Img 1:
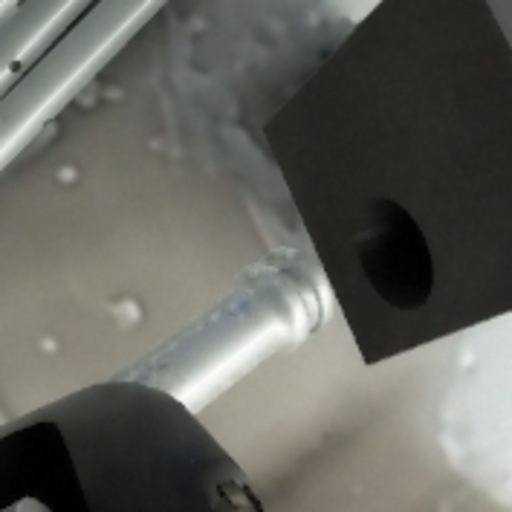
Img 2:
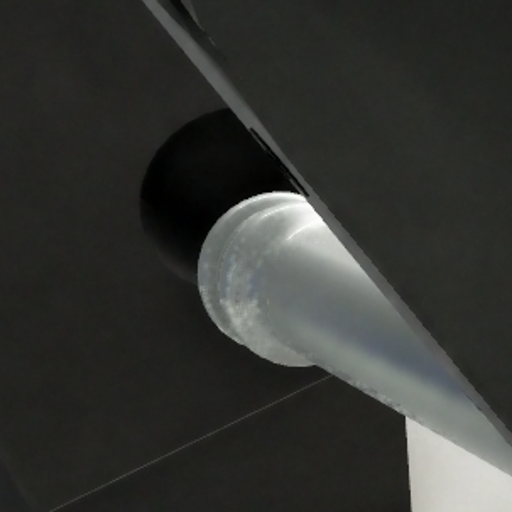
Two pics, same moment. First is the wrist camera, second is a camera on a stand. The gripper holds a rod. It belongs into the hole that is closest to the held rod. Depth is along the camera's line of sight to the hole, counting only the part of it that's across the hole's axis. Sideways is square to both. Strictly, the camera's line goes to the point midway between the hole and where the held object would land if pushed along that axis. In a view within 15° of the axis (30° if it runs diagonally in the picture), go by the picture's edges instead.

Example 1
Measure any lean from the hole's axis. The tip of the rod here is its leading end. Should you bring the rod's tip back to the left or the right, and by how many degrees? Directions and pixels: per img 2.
The right, 14°

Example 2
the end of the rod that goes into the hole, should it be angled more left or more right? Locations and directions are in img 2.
right

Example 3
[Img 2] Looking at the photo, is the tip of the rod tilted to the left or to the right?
To the left.

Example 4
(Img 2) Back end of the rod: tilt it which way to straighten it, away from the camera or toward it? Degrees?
Away from the camera, 5°

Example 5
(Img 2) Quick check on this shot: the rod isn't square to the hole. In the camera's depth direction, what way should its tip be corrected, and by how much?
Toward the camera, 5°
